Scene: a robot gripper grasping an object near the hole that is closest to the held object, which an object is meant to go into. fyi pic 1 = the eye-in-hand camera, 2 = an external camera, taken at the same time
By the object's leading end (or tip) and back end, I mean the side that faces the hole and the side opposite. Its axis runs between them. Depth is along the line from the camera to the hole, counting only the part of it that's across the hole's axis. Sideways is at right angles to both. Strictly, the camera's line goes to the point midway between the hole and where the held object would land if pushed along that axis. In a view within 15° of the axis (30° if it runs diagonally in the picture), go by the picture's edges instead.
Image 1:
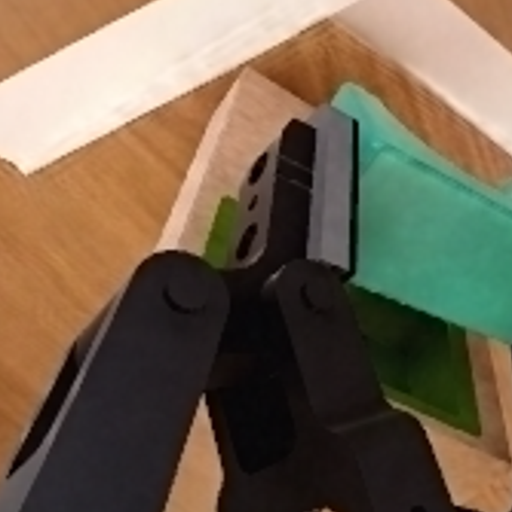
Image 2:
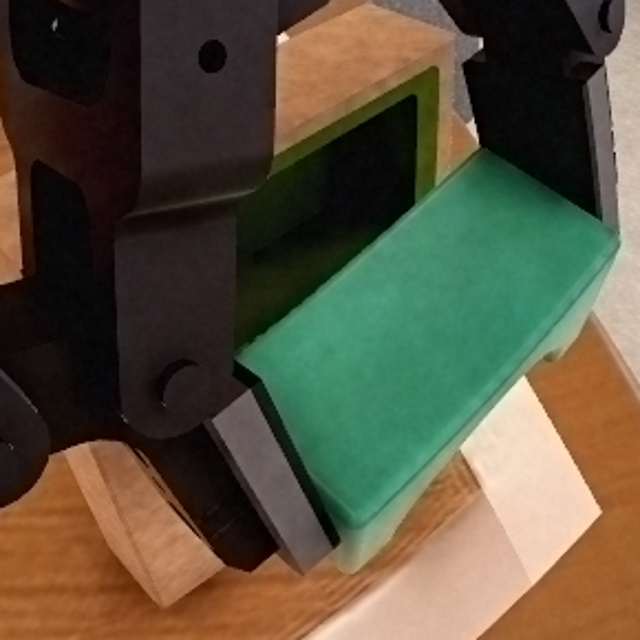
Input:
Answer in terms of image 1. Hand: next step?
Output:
Swing the object's back end 6 degrees right and 8 degrees closer to the camera, pivoting on its leading end. Turn it 9 degrees clockwise, as seen from its back end. Shift the object 4.1 mm closer to the camera. Then push it straight in.
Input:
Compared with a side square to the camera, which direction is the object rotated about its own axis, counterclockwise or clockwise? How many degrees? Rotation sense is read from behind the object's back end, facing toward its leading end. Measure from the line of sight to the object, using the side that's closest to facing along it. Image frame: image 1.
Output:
counterclockwise, 35 degrees
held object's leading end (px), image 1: (395, 269)
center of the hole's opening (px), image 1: (352, 315)
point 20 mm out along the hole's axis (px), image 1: (404, 262)
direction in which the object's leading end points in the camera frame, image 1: [-0.57, 0.76, 0.30]
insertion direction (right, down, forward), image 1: [-0.61, 0.66, 0.44]
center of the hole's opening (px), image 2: (299, 238)
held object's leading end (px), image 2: (355, 302)
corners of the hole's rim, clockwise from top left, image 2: (132, 255), (417, 90), (414, 225), (167, 394)
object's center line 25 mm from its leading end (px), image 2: (474, 398)
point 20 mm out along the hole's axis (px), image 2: (387, 295)
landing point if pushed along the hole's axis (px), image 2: (293, 260)
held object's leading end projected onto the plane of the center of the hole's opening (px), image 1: (358, 306)
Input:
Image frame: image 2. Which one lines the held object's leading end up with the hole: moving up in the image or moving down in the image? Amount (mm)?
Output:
up, 3.6 mm
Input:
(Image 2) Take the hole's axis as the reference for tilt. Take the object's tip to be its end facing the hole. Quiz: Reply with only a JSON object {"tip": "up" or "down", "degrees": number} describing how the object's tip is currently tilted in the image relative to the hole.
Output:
{"tip": "up", "degrees": 5}
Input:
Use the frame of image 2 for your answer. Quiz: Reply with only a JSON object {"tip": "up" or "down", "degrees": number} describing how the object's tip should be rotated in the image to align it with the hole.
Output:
{"tip": "down", "degrees": 5}
